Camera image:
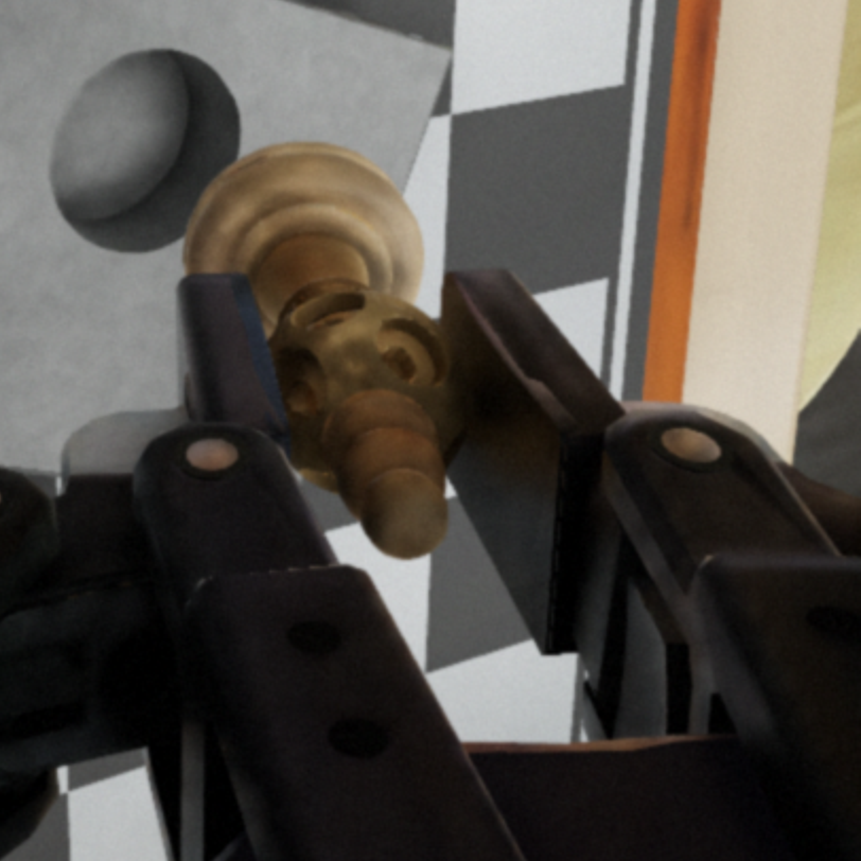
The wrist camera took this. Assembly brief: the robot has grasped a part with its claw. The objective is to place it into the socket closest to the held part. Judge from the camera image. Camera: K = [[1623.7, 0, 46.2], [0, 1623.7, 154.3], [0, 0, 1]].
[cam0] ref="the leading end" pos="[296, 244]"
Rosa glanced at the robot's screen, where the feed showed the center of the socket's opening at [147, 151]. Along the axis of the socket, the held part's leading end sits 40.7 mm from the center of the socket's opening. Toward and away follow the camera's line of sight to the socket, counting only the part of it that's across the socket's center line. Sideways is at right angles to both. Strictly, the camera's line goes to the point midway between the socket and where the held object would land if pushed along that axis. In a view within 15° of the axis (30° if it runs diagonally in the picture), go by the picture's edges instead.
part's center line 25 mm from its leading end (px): [325, 329]
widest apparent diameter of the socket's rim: 213 px
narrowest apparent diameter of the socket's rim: 179 px
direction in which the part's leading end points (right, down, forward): [0.02, -0.32, 0.95]
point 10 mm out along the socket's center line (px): [179, 171]
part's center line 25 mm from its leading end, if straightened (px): [417, 317]
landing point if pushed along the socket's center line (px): [146, 155]
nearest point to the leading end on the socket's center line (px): [296, 240]
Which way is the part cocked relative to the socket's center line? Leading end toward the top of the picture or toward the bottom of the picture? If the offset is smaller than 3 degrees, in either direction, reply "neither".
up
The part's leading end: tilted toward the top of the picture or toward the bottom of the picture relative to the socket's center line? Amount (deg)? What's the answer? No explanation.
14.5 degrees up
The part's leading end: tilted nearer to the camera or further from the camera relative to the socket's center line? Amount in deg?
20.2 degrees further
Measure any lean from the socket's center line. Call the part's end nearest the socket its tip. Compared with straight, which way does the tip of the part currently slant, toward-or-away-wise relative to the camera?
Away from the camera
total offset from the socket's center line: 0.5 mm
